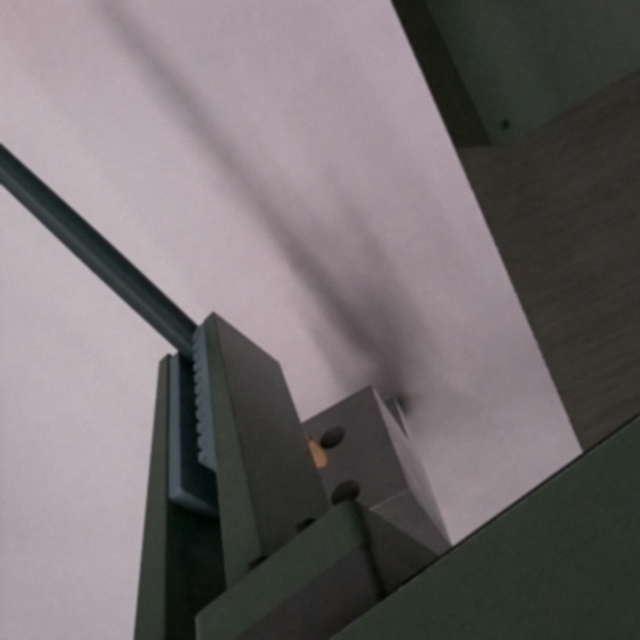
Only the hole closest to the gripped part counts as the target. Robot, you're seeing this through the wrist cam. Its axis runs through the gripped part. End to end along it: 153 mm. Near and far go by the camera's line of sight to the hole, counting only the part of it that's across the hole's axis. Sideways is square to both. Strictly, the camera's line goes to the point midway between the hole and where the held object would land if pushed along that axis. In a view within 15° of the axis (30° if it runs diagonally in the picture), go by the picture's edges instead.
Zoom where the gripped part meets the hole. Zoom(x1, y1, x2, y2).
zoom(290, 460, 390, 560)
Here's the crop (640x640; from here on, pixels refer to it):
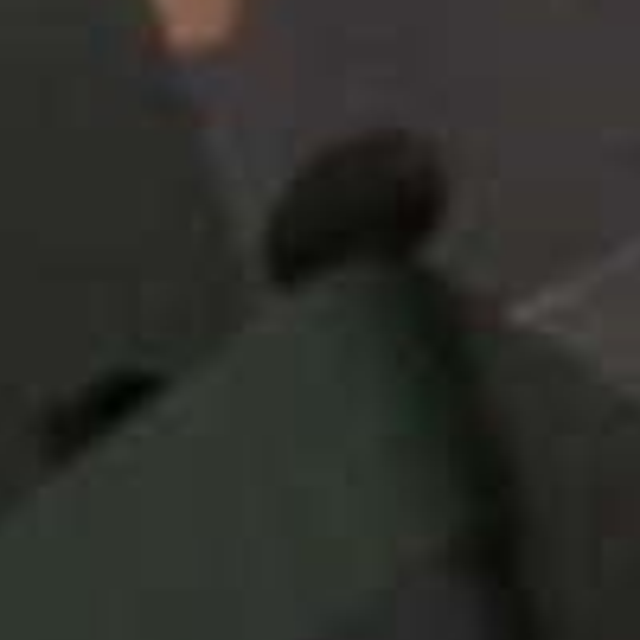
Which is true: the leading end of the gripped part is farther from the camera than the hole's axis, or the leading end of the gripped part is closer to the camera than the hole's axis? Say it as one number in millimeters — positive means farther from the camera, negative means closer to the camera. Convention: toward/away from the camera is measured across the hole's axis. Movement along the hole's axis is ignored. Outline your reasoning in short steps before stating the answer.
Leading end at (221, 35), hole at (353, 216)
Gap along the axis ≈ 12.2 mm
Pushed straight in, it lands at (360, 204)
Its miss has a component of 4.1 px farther from the camera
Scale that way ≈ 16.1 px/mm
Offset = 4.1 / 16.1 = 0.3 mm
So: 0.3
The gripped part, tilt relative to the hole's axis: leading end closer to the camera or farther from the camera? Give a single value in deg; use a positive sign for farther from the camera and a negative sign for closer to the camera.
-14
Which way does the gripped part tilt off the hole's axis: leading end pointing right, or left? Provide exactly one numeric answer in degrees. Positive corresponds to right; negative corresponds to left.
7
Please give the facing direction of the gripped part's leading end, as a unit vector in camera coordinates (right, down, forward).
[0.67, 0.69, 0.26]
